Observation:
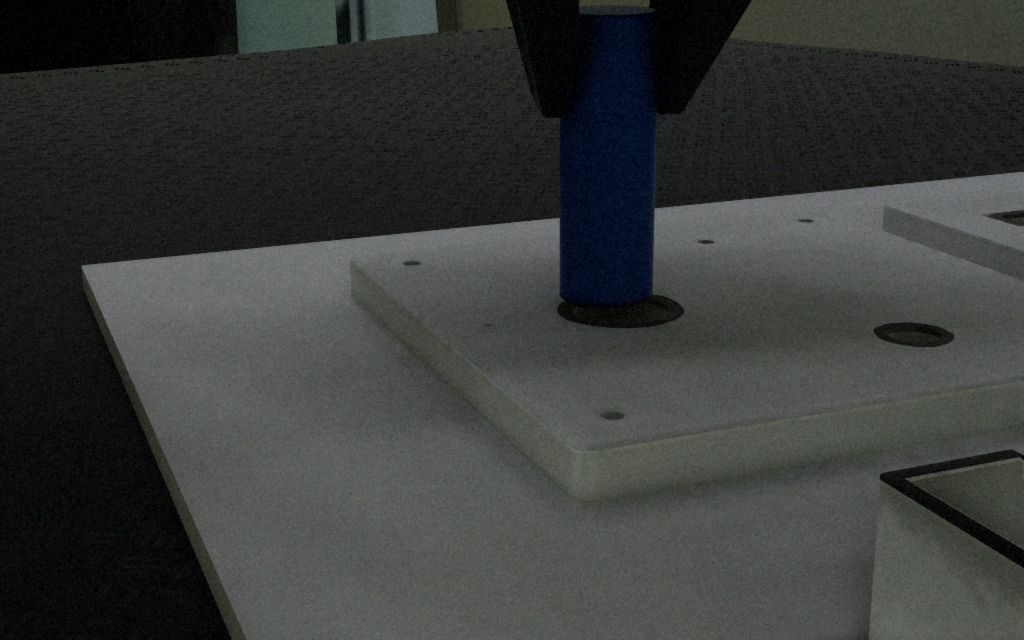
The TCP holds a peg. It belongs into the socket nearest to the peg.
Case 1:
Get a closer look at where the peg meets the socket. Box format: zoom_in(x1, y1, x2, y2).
zoom_in(340, 0, 840, 500)
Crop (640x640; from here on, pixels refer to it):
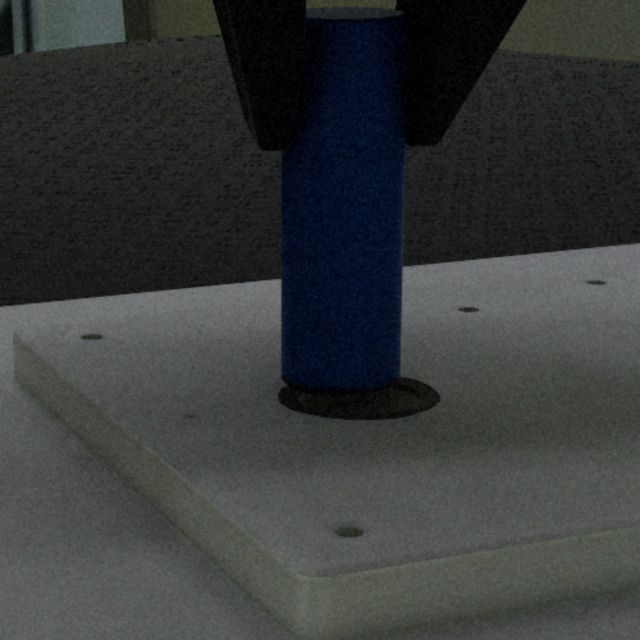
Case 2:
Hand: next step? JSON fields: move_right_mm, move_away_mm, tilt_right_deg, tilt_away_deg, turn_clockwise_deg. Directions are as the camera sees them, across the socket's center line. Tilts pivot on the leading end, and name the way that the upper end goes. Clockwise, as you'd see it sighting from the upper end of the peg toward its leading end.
{"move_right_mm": 2.5, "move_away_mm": -1.8, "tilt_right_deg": 0, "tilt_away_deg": 1, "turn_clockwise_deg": 0}
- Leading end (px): (340, 379)
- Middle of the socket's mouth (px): (358, 395)
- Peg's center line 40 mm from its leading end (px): (343, 84)
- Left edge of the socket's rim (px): (295, 395)
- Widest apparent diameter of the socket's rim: 127 px
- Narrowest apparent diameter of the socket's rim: 36 px
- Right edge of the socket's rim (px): (422, 396)
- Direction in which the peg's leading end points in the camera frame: [0.01, 0.95, 0.31]
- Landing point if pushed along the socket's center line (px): (340, 391)
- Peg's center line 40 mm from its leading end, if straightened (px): (344, 84)
